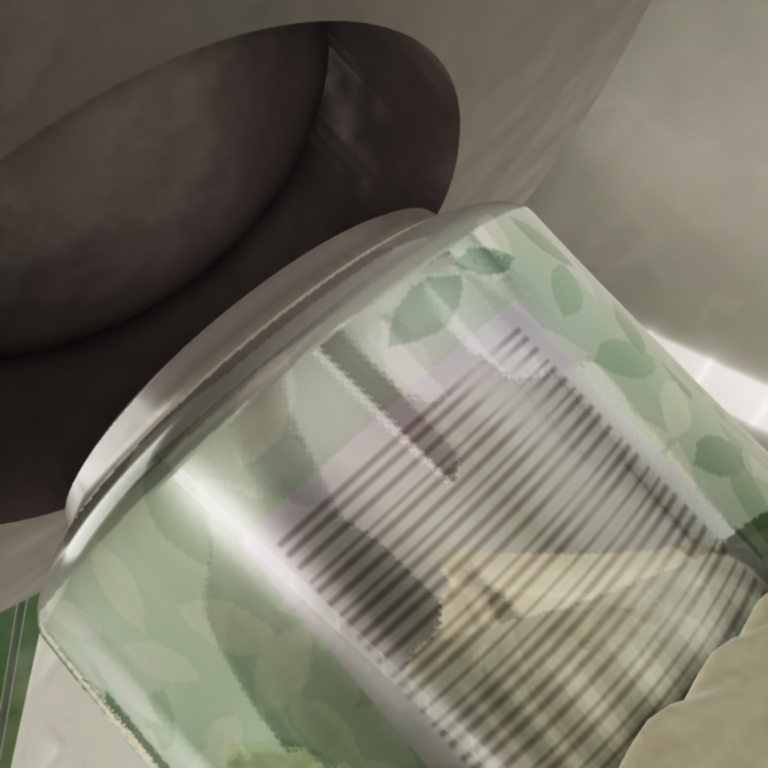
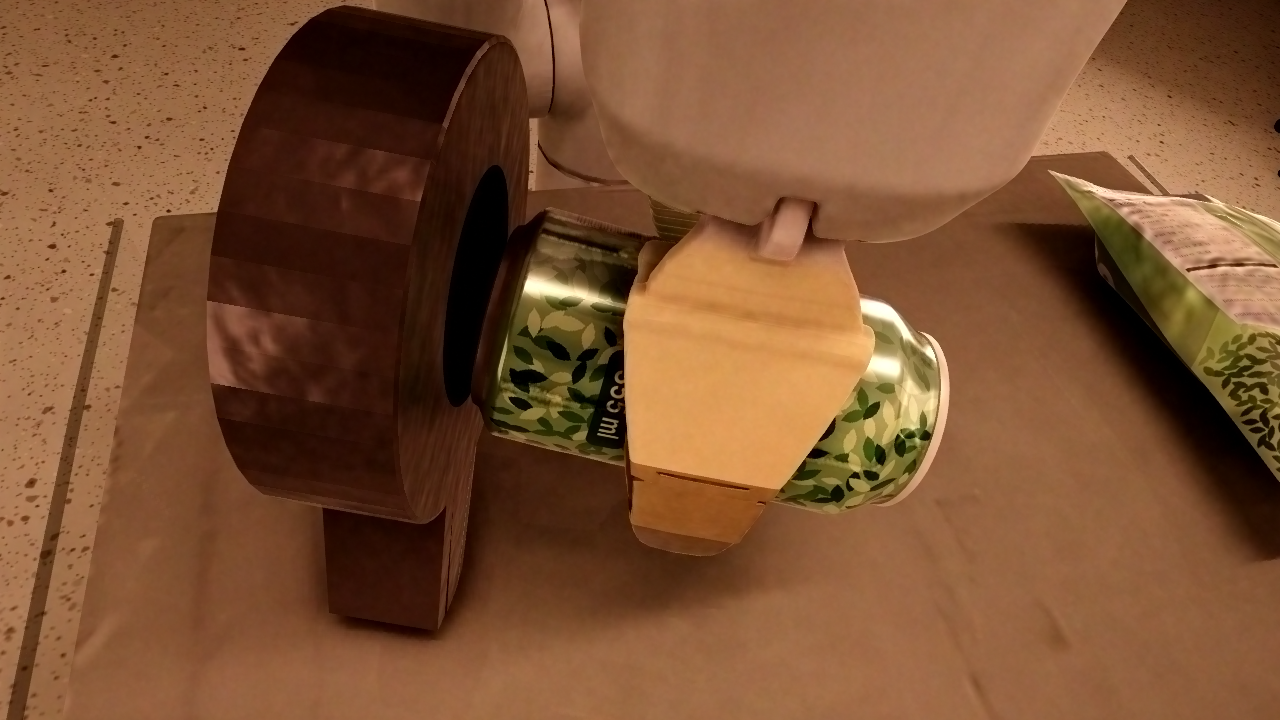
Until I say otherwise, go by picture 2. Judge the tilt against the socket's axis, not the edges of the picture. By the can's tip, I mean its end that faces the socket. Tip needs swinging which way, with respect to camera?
Away from the camera.
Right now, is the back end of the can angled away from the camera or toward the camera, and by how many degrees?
Away from the camera, 4 degrees
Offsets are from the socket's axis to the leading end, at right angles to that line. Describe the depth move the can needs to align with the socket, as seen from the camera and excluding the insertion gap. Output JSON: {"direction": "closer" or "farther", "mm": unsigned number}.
{"direction": "closer", "mm": 2.4}
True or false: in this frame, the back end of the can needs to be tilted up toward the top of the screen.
True
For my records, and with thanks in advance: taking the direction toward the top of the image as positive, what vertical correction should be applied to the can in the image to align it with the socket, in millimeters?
+6.3 mm
